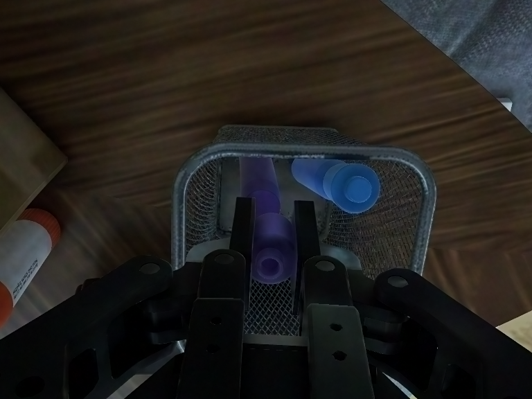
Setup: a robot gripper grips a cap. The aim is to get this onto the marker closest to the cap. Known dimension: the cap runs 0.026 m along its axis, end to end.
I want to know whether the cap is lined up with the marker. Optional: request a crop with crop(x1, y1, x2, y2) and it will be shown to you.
crop(210, 160, 340, 290)
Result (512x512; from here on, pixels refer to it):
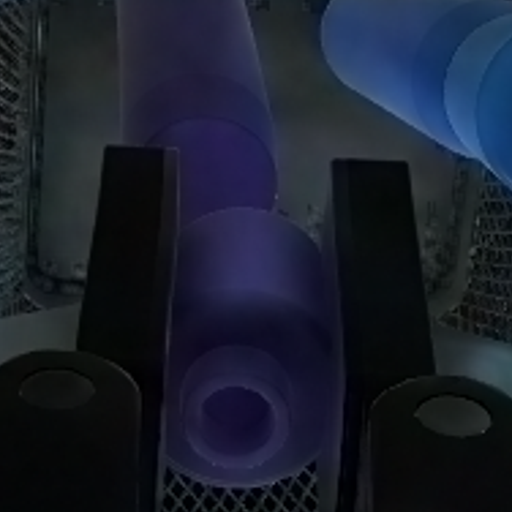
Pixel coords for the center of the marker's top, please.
[203, 187]
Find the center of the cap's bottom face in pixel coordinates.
[243, 284]
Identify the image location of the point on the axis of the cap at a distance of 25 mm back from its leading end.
[238, 415]
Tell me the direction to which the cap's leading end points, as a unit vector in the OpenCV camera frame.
[0.02, -0.36, 0.93]
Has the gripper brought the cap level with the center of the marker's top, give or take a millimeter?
no
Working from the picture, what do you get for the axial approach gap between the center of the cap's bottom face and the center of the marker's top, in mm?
28.2 mm
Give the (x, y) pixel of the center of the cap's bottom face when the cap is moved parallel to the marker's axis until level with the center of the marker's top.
[219, 174]
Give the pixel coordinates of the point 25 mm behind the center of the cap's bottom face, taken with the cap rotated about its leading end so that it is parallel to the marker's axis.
[269, 410]
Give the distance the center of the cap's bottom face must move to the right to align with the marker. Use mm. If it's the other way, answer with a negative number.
-1.9
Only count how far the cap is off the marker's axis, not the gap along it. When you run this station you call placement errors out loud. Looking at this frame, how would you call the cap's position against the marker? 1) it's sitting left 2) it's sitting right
2
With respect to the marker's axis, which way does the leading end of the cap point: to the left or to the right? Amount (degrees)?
right, 6 degrees
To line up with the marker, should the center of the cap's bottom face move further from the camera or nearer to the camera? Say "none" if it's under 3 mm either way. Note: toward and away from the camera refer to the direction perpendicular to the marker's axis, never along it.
none
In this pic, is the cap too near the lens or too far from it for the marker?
Too near
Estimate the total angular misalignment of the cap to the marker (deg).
6 degrees
